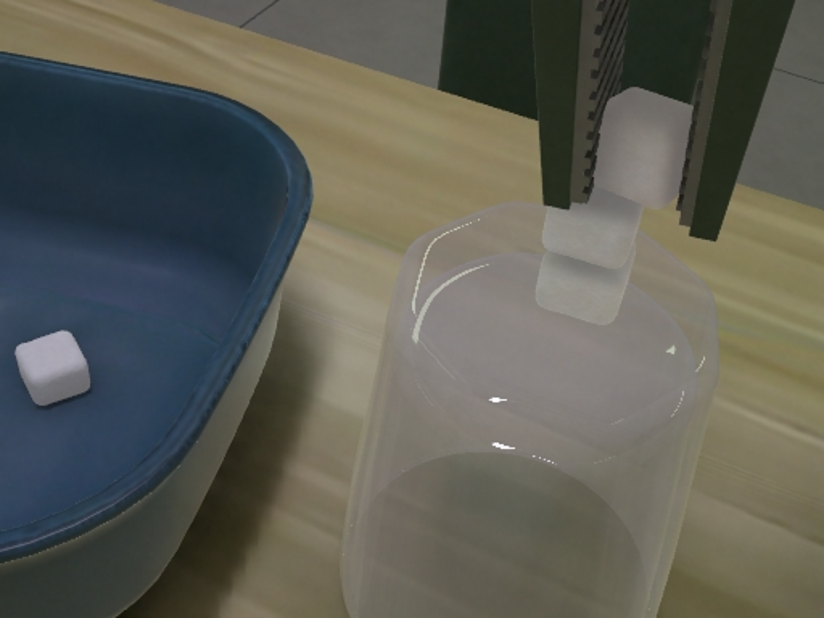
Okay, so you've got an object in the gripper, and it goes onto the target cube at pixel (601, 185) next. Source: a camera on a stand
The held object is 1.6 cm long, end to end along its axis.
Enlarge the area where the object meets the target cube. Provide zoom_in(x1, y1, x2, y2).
zoom_in(410, 40, 700, 330)
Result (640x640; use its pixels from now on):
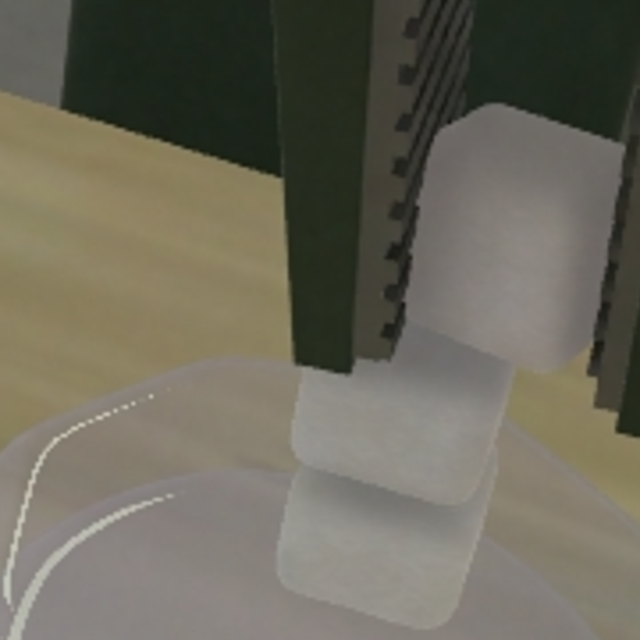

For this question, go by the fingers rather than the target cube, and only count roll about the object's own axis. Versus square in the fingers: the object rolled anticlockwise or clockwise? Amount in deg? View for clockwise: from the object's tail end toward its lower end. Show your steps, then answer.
Across its lower end, its midline runs from [421, 292] to [589, 360]
Square in the fingers, that would run from [409, 306] to [600, 345]
So it's rolled about 19° clockwise
Answer: 19 deg clockwise

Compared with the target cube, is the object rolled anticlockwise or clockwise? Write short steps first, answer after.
Across its lower end, its midline runs from [421, 292] to [589, 360]
Matched to the target cube, that would run from [409, 307] to [600, 345]
So it's rolled about 20° clockwise
Answer: Clockwise

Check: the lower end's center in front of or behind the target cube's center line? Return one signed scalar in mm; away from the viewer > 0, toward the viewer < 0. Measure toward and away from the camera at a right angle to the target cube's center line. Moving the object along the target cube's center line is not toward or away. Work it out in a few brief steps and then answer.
Lower end at [503, 325], target cube at [422, 321]
Gap along the axis ≈ 1.9 mm
Pushed straight on, it lands at [498, 344]
Its miss has a component of 5.4 px toward the viewer
Scale that way ≈ 7.19 px/mm
Offset = 5.4 / 7.19 = 0.8 mm
Answer: -0.8

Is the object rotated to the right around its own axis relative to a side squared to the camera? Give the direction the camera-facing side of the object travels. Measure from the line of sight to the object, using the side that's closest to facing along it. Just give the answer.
No

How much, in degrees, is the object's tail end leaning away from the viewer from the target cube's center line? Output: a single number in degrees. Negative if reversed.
5

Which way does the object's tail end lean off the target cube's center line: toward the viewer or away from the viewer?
Away
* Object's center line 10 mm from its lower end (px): [522, 216]
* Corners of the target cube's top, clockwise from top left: [357, 249], [529, 295], [491, 398], [310, 348]
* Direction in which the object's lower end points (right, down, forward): [-0.02, 0.79, 0.61]
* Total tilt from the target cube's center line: 6 deg
